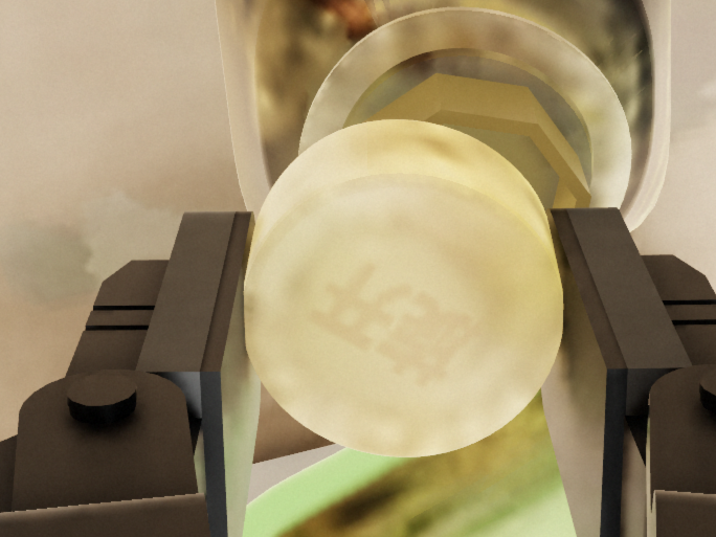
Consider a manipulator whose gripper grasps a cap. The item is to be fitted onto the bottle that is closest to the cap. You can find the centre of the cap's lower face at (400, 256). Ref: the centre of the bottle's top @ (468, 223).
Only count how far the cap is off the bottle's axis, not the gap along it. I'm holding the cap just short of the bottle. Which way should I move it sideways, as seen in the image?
Right.
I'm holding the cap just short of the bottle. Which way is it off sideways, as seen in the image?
Left.
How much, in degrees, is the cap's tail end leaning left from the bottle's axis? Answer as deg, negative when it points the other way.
-2.0
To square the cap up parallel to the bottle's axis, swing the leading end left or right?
Right
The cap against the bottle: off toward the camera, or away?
away
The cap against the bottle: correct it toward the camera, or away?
toward the camera
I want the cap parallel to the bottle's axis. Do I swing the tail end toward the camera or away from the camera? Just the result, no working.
Away
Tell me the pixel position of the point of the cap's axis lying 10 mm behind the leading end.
(406, 298)
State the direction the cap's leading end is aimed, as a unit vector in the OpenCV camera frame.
[-0.01, -0.31, 0.95]
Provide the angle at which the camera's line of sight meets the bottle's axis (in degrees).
25.6°
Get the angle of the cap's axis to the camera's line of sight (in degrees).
22.8°
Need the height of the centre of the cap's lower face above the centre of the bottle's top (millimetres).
2.1 mm
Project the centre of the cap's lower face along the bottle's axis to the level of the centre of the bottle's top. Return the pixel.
(400, 247)
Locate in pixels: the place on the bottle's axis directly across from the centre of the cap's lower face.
(469, 232)
